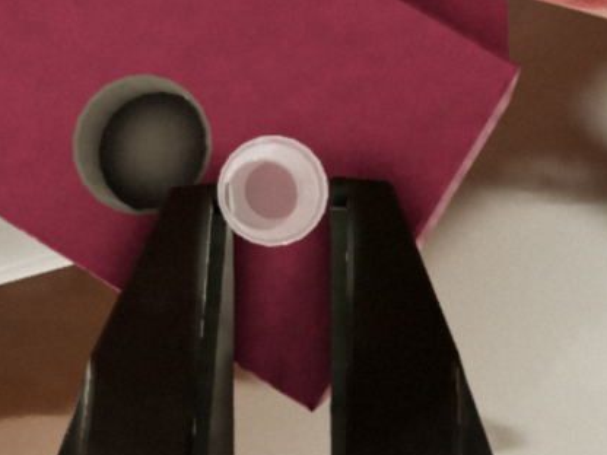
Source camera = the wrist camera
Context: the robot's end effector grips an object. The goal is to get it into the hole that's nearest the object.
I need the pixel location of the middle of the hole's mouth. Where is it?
(141, 144)
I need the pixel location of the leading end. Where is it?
(262, 194)
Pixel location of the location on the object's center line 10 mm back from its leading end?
(269, 191)
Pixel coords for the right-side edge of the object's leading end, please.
(299, 194)
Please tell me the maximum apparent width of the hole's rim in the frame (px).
131
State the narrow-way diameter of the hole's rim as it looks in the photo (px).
127
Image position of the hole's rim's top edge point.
(142, 79)
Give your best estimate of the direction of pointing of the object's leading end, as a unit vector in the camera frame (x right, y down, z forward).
[-0.07, 0.06, 1.00]
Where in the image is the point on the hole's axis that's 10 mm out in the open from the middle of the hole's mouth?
(119, 133)
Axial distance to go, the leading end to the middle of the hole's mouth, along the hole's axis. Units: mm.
Can't tell exactly when looking along the axis: roughly 0 to 12 mm. A side view would settle it.
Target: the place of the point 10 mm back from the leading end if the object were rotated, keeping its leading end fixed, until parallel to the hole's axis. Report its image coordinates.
(248, 187)
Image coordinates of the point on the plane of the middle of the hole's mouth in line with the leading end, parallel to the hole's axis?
(264, 195)
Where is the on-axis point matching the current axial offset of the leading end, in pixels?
(138, 142)
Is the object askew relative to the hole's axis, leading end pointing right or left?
Left
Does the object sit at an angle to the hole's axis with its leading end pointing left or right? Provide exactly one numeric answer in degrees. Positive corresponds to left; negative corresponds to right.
10
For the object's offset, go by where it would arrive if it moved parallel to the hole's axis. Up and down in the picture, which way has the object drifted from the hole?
Down
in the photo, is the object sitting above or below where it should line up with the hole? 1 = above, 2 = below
2
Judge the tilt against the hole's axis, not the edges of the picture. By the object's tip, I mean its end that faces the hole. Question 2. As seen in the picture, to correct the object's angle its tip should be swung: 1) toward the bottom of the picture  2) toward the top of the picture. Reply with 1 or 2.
1
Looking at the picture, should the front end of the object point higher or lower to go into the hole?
lower
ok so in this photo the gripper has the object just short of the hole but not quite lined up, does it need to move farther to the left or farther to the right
farther to the left
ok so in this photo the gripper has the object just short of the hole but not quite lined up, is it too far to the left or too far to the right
too far to the right
